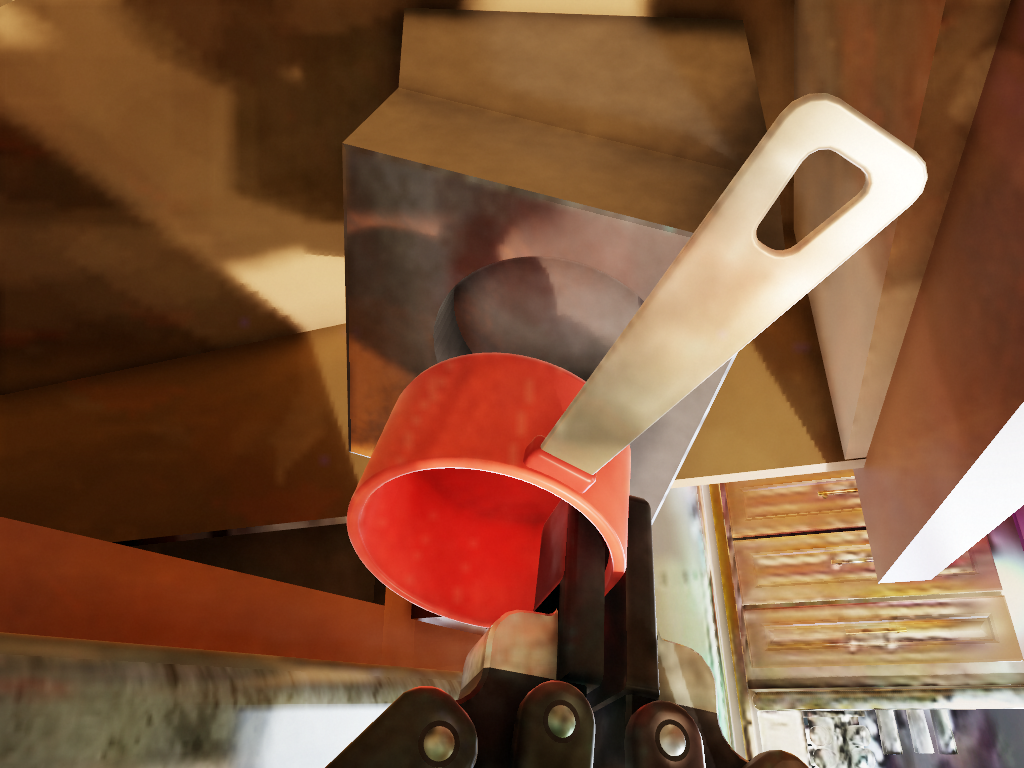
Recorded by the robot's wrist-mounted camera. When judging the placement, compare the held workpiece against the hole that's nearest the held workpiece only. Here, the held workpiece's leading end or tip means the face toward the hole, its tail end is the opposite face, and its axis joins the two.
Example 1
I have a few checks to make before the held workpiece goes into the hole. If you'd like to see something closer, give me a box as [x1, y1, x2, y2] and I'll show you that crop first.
[330, 110, 900, 680]
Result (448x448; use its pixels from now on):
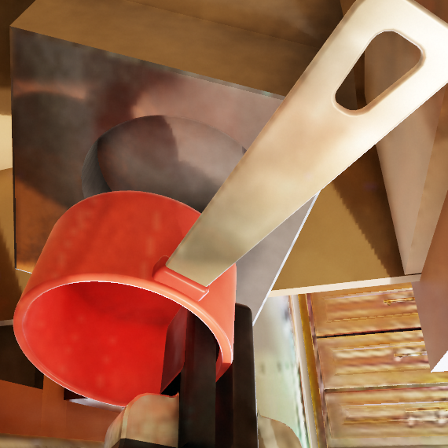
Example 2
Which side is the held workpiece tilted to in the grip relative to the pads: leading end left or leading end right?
right
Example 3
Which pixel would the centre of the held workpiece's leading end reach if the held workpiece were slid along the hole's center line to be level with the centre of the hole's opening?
(159, 205)
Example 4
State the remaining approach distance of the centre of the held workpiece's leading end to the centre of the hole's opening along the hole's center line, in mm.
22.6 mm
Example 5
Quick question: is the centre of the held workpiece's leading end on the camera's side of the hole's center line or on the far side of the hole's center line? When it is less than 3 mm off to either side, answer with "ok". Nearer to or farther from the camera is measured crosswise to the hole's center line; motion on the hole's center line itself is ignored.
far side
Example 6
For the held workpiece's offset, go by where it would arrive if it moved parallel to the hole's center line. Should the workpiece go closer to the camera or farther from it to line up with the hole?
Closer
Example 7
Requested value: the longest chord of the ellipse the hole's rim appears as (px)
191 px
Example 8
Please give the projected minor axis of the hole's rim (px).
145 px
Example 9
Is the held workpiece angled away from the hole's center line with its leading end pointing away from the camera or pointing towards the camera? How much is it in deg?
away, 0.8°
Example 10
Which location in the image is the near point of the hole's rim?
(197, 120)
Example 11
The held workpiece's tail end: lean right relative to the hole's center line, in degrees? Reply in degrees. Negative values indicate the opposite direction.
+3.2
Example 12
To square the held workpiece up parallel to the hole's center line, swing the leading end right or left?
right
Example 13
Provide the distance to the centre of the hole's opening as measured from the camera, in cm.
16.6 cm
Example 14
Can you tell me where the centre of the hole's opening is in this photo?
(172, 198)
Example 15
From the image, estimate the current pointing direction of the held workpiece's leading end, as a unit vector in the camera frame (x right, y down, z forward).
[0.17, -0.66, 0.73]
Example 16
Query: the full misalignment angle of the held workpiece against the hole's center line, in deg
3.3°
